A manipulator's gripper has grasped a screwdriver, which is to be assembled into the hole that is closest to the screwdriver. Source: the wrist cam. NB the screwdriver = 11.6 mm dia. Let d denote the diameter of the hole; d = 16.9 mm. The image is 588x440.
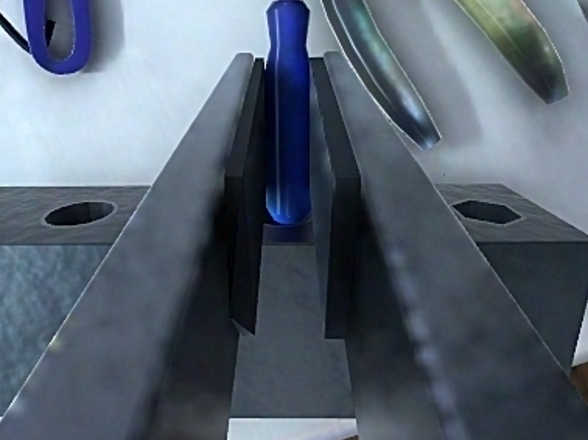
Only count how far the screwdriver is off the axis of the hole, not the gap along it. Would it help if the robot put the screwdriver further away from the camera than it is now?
Yes

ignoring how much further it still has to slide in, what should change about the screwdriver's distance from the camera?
make it farther

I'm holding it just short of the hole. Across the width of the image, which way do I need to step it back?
To the left.

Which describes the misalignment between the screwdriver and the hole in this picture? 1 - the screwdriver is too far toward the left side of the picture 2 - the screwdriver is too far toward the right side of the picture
2

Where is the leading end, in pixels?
(289, 217)

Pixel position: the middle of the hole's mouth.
(281, 212)

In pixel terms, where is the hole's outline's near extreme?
(281, 225)

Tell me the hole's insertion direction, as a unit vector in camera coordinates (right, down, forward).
[0.01, 0.96, 0.28]

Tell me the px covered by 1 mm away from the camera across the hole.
1.5

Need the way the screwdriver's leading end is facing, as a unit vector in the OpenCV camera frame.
[0.01, 0.96, 0.29]

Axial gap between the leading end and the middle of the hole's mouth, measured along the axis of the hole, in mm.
0.8 mm

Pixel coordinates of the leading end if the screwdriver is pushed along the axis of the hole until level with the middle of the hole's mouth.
(289, 220)

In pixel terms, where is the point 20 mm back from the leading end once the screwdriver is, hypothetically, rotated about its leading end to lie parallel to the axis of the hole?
(289, 139)
